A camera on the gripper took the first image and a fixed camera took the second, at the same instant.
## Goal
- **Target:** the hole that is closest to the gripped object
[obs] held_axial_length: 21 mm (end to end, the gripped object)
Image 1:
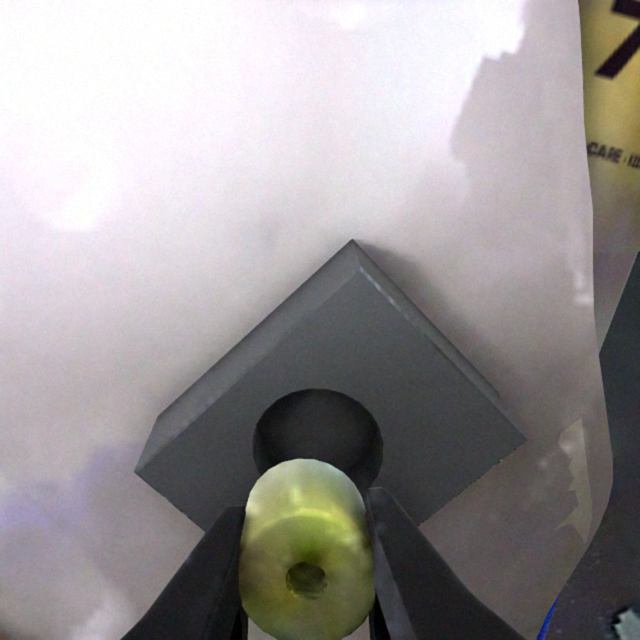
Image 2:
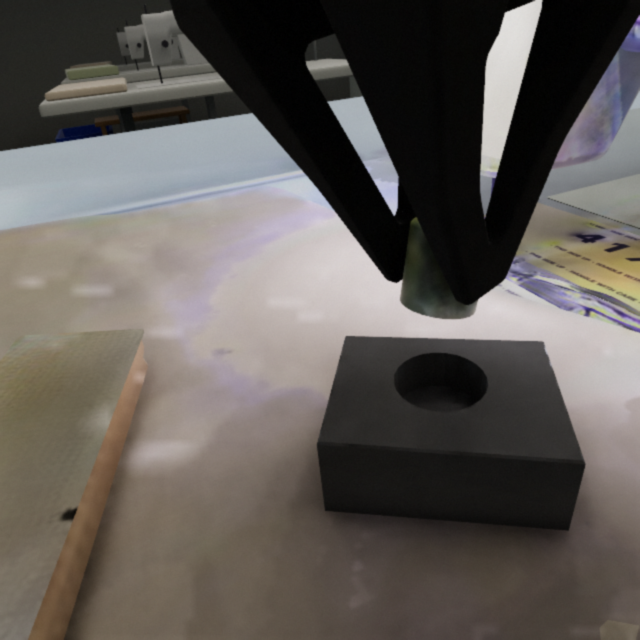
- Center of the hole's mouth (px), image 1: (318, 449)
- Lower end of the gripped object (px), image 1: (306, 517)
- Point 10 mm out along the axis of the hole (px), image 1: (319, 477)
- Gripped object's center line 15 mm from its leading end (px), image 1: (306, 558)
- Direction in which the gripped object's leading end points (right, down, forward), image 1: [-0.02, -0.12, 0.99]
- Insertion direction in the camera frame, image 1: [-0.02, -0.32, 0.95]
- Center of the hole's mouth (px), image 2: (439, 379)
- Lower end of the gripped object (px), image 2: (437, 303)
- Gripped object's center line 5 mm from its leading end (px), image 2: (440, 285)
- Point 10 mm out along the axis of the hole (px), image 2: (441, 350)
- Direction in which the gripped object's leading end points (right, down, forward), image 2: [-0.08, 0.91, 0.40]
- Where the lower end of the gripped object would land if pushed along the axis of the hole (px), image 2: (434, 375)
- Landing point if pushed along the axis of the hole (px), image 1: (306, 448)
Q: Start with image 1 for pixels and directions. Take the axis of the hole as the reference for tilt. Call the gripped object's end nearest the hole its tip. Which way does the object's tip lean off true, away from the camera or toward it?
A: Away
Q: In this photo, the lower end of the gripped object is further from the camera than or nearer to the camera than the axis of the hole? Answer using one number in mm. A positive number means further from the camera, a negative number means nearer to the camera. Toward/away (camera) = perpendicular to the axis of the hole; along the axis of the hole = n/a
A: -0.4
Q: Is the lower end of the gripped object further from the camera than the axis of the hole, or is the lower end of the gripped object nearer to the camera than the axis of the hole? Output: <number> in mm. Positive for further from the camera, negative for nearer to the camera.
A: -0.4
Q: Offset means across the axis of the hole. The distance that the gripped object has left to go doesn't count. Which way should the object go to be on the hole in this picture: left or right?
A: right
